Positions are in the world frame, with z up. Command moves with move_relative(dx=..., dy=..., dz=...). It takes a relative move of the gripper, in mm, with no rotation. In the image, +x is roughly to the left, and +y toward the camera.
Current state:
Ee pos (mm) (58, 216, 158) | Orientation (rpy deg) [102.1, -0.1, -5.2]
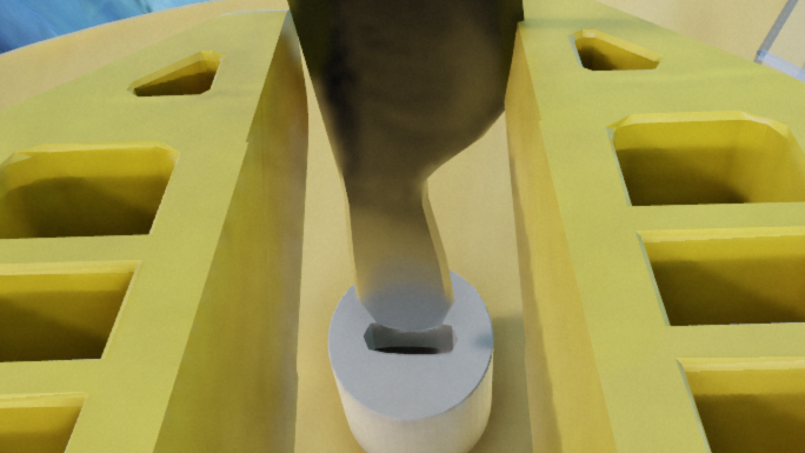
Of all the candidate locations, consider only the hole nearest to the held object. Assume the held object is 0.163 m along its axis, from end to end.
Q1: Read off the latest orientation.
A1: [102.1, -0.1, -5.2]
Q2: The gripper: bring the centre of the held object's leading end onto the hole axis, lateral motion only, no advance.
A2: move_relative(dx=0, dy=-2, dz=0)
